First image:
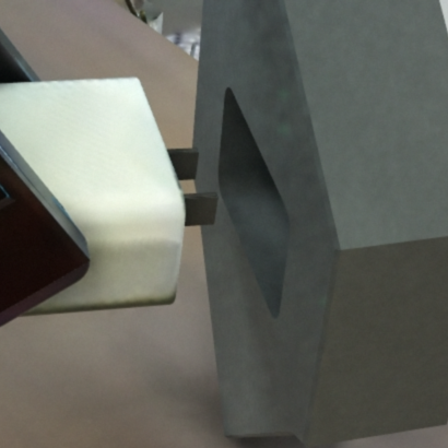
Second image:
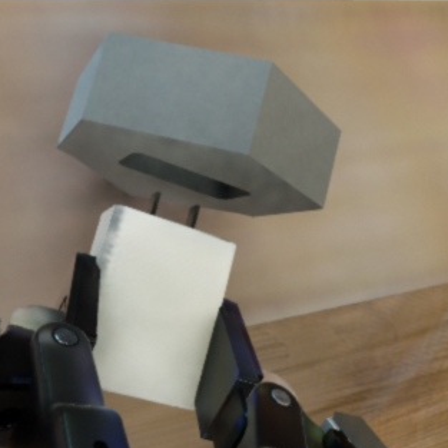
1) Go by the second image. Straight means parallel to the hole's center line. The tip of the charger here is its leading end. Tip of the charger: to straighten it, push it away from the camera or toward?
Toward
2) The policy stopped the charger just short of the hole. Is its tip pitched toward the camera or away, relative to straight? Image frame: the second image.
Its tip is pitched away from the camera.
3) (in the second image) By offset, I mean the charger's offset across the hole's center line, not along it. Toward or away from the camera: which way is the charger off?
Toward the camera
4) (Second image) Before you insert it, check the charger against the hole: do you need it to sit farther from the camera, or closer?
Farther
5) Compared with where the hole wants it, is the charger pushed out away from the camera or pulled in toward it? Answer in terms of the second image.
Pulled in
